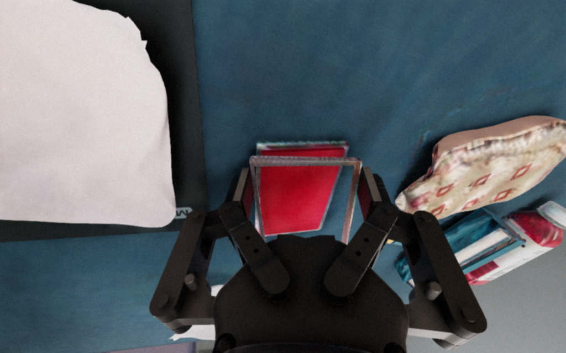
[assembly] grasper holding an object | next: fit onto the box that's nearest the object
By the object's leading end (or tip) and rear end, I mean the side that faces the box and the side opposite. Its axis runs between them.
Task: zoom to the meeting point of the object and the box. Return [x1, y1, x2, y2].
[210, 100, 420, 310]
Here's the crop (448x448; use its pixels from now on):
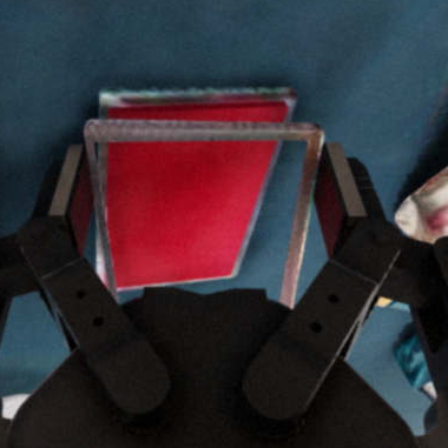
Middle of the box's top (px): (183, 210)
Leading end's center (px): (201, 253)
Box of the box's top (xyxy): [101, 105, 290, 291]
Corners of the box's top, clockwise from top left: (109, 112), (290, 105), (232, 275), (101, 291)
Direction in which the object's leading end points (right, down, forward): [0.05, -0.58, 0.81]
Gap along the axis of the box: 27.6 mm
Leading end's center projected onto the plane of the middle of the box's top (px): (185, 205)
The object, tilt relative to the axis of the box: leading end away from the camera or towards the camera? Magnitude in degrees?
Away, 10 degrees
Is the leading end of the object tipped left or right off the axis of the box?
Right
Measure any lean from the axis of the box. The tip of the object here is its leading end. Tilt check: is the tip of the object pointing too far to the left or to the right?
right
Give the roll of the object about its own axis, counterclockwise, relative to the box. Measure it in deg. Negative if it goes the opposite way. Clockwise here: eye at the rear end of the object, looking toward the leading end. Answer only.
8
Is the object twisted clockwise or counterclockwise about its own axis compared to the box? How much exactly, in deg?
Counterclockwise, 8 degrees
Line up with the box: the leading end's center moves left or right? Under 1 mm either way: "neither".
Left
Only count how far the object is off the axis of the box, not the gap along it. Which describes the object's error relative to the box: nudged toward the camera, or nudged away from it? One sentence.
It's nudged toward the camera.
